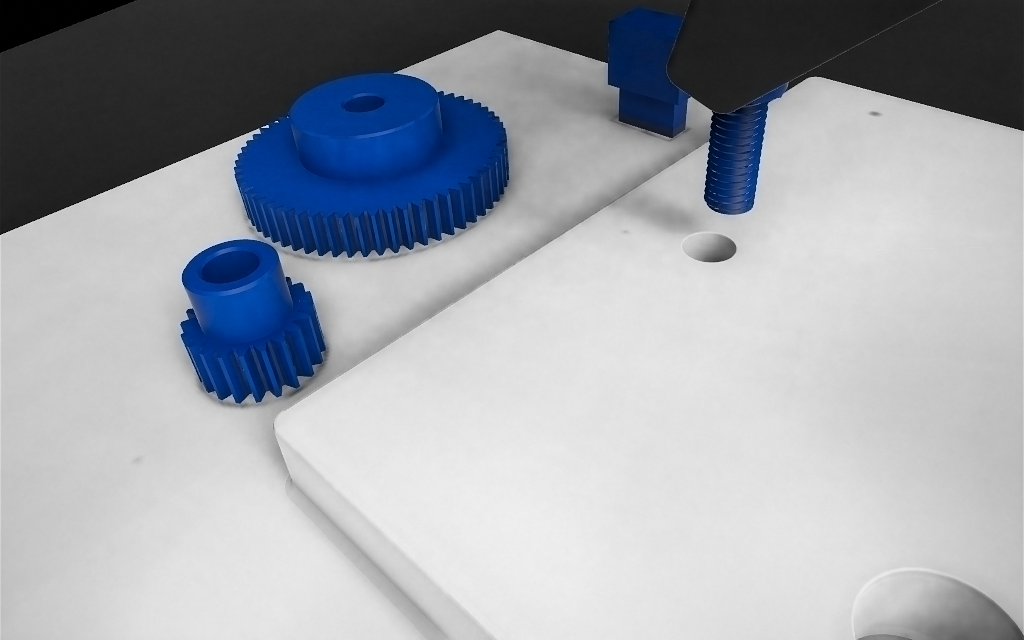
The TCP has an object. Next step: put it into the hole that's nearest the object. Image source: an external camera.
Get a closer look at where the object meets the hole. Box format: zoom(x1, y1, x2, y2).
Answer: zoom(620, 30, 860, 270)
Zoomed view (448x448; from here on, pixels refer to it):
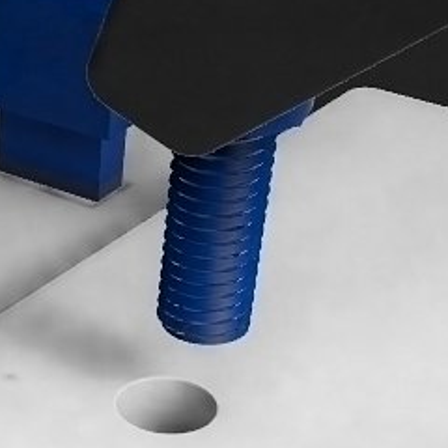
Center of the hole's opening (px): (166, 403)
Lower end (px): (202, 320)
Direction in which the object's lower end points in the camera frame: [0.08, 0.75, 0.65]
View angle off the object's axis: 57.8 degrees
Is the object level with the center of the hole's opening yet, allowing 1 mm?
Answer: No
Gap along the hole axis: 8.5 mm
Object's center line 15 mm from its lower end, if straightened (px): (223, 164)
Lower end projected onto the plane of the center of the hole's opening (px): (192, 399)
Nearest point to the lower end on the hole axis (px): (175, 324)
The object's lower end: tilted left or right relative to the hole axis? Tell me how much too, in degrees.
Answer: Right, 0.6 degrees
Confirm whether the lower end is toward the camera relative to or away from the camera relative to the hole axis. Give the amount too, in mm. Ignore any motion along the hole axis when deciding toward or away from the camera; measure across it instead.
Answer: Away, 1.1 mm
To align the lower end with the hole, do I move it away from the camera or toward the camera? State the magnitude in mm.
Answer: Toward, 1.1 mm
